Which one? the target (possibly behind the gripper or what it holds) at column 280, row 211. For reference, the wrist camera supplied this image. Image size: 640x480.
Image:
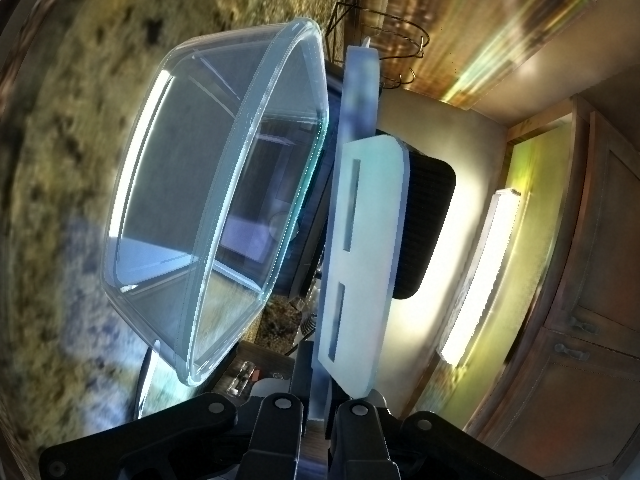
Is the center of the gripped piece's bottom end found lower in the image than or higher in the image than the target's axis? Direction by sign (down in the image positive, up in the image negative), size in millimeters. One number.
0.5
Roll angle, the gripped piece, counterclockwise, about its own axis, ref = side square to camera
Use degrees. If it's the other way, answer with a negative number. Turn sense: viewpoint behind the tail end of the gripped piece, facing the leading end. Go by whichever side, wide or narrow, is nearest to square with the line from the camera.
6
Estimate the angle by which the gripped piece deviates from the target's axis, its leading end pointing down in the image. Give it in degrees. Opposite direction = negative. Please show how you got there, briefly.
Leading end at (329, 229)
20 mm back along its center line: (361, 233)
If it were straight, that would be at (360, 240)
The difference has a component of 7.3 px up in the image
At about 1.64 px/mm, that's 7.3 / 1.64 = 4.5 mm
Its tail end leans asin(4.5 / 20) = 13° that way, so its leading end points down in the image
Answer: 13
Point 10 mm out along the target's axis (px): (296, 217)
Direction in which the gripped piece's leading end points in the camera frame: [-0.99, -0.12, 0.04]
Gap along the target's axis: 29.1 mm
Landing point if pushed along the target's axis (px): (284, 214)
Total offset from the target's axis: 16.0 mm
